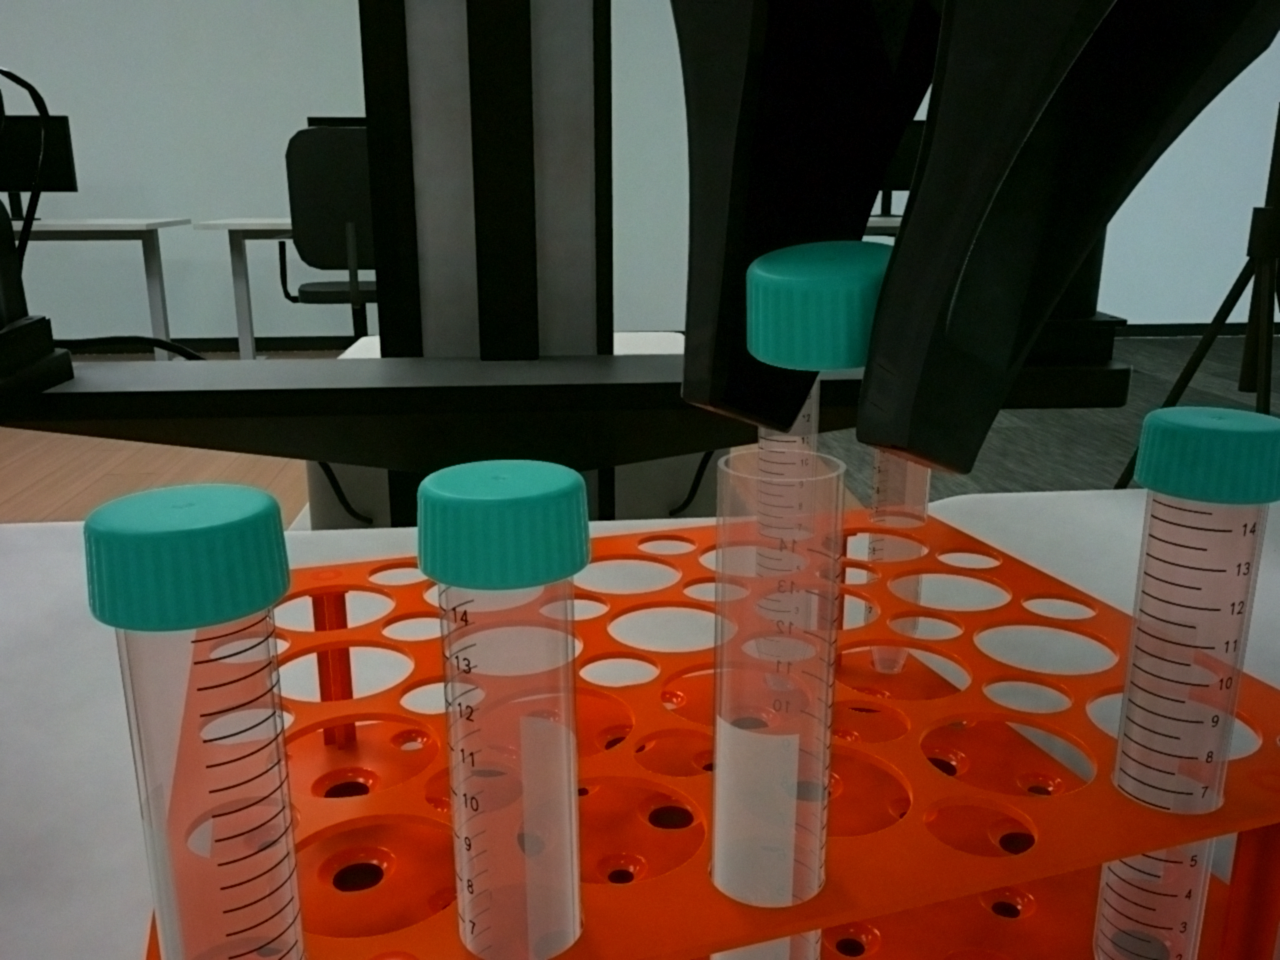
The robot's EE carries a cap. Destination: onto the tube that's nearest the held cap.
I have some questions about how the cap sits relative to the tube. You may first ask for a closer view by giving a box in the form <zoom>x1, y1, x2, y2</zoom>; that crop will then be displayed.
<zoom>670, 120, 1060, 510</zoom>
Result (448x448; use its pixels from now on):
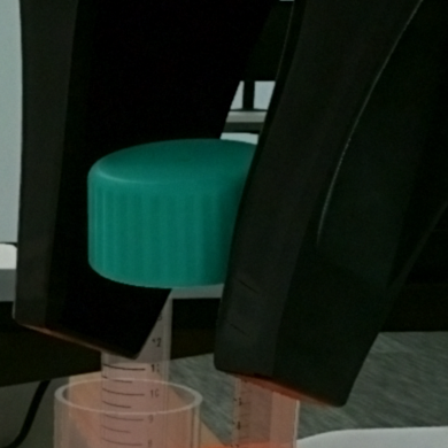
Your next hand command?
Tilt the cap's back end 4 degrees to the right and 11 degrees further from the camera, pivoting on its leading end. Shift the cap 5.7 mm to the left and 0.9 mm further from the camera. Then slide it straight on.
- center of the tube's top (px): [128, 395]
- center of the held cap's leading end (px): [185, 255]
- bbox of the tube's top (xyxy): [55, 378, 202, 414]
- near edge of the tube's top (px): [125, 414]
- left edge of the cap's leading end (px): [88, 260]
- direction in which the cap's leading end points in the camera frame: [0.10, 0.90, 0.42]
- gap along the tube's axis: 16.3 mm
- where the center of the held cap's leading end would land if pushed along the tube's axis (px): [178, 399]
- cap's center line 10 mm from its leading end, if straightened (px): [189, 162]
